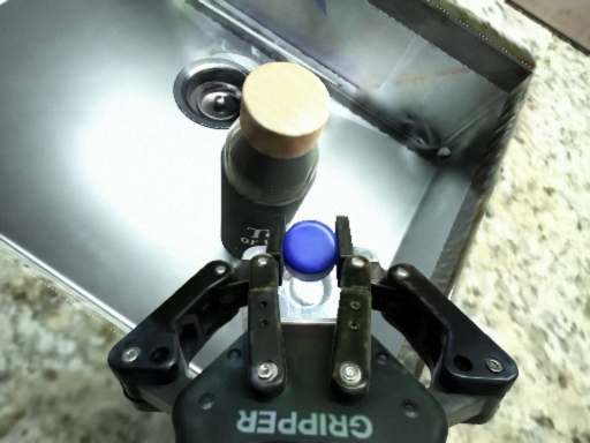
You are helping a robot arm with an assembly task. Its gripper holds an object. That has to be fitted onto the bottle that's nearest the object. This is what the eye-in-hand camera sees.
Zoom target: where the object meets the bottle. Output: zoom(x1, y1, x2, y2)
zoom(190, 190, 370, 370)
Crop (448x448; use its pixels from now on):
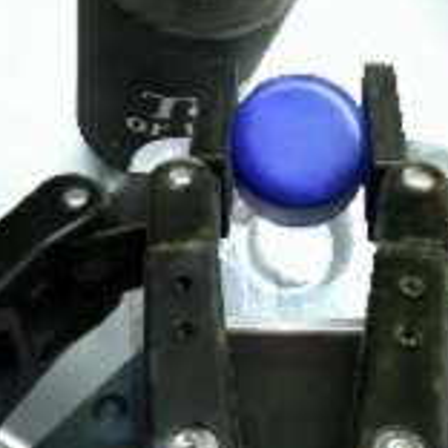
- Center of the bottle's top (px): [303, 233]
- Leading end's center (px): [297, 162]
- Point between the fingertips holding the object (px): [298, 96]
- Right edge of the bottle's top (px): [355, 235]
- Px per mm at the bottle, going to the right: 4.1
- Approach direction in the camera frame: [-0.21, 0.34, 0.92]
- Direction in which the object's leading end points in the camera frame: [0.04, 0.36, 0.93]
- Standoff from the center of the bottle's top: 0.6 cm
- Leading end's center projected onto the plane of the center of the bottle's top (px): [291, 168]
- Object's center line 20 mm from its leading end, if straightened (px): [321, 139]
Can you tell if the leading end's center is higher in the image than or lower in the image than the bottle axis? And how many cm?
Higher, 1.5 cm
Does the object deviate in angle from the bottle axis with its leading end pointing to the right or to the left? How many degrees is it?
Right, 14.2°
